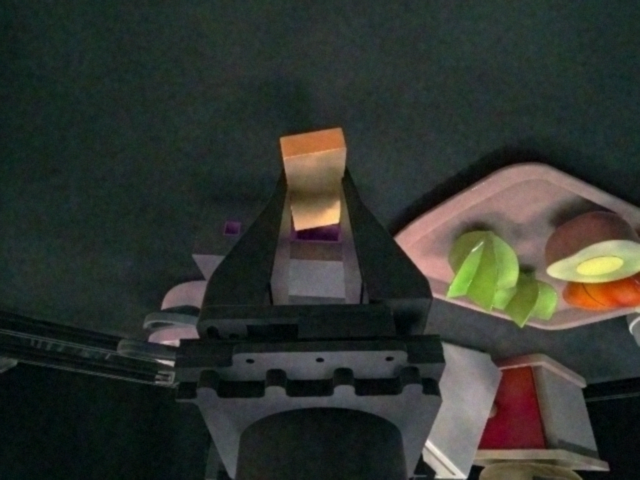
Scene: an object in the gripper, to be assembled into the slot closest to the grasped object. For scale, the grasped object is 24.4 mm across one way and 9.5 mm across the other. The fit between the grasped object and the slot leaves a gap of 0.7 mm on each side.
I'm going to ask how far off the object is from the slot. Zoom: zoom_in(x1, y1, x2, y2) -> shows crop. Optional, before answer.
zoom_in(200, 70, 440, 310)
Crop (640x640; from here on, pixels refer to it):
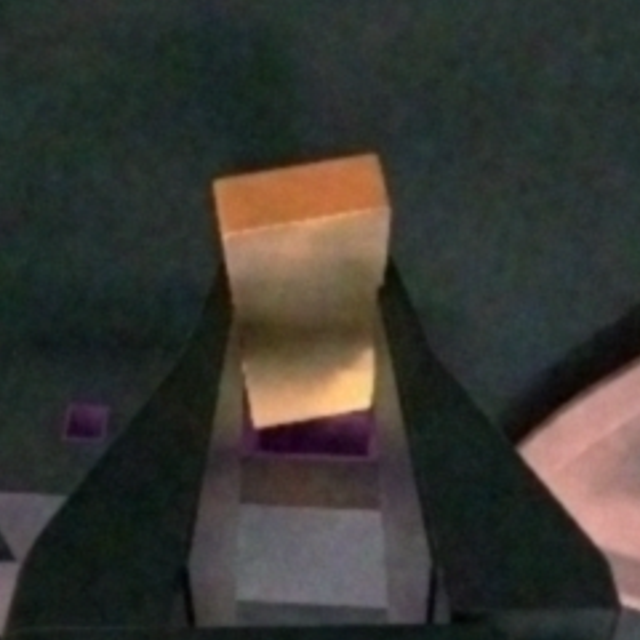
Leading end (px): (308, 397)
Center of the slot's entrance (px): (311, 432)
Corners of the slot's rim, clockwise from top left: (256, 409), (370, 414), (368, 456), (251, 451)
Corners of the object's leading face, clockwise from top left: (246, 387), (361, 366), (370, 408), (254, 429)
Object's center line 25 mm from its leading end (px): (306, 345)
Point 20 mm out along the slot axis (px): (309, 381)
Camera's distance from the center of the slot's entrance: 24.7 cm
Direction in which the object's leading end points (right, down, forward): [0.00, 0.34, 0.94]
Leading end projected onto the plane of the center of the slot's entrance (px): (310, 444)
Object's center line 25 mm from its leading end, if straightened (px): (305, 323)
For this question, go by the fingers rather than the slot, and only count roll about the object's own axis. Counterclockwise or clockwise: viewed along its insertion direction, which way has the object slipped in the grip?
It has slipped counterclockwise in the grip.
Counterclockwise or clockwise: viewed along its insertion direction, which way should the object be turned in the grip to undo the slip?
It should be turned clockwise in the grip.
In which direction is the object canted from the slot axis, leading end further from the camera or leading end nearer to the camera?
Further
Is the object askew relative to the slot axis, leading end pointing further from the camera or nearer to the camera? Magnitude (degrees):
11 degrees further
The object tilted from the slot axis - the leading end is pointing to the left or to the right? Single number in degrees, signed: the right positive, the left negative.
0
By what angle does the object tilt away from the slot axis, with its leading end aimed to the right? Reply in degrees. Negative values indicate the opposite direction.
0
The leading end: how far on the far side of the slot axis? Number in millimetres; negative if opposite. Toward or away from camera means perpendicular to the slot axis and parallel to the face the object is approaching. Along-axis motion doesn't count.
-3.0
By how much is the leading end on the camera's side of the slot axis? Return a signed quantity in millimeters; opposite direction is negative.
3.0
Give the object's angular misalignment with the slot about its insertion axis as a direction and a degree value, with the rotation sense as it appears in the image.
anticlockwise 14 deg
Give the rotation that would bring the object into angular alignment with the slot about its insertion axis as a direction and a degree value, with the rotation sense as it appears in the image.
clockwise 14 deg
